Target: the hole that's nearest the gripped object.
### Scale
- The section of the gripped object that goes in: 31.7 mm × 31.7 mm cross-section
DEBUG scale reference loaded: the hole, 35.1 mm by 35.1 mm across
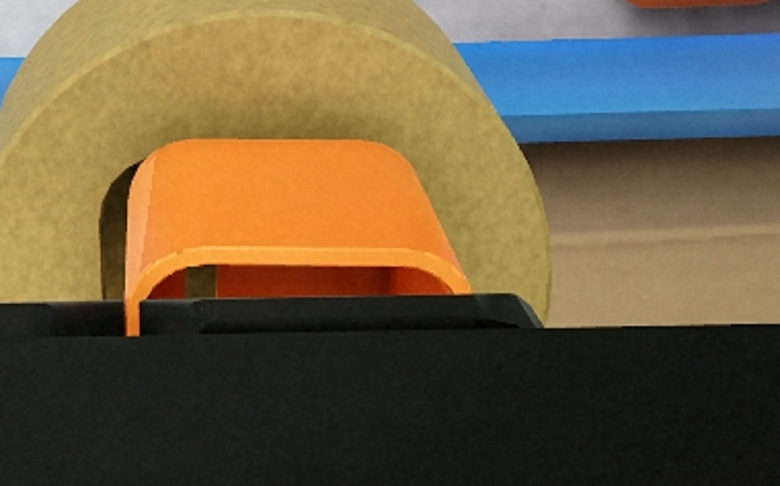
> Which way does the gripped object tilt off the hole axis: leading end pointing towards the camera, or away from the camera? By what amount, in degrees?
away, 1 degree

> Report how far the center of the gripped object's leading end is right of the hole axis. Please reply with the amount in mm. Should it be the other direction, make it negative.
2.1

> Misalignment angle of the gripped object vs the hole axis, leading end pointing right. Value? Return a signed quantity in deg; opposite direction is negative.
0

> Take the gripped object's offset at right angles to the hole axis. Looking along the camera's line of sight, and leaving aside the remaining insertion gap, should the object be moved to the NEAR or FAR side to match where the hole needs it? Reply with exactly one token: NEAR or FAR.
FAR

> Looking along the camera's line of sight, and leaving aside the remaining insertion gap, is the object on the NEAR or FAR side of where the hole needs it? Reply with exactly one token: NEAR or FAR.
NEAR

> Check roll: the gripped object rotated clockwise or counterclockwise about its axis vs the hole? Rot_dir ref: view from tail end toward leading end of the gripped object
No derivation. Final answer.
clockwise

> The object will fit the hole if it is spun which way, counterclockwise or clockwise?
counterclockwise

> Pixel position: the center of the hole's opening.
[255, 297]

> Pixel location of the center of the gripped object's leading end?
[270, 270]

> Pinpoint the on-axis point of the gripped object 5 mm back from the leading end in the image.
[273, 287]

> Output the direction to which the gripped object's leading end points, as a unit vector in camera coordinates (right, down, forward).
[0.05, -0.38, 0.93]

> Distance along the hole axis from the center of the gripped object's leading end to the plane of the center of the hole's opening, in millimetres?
4.1 mm

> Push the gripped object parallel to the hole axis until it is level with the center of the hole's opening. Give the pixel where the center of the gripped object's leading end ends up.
[267, 256]
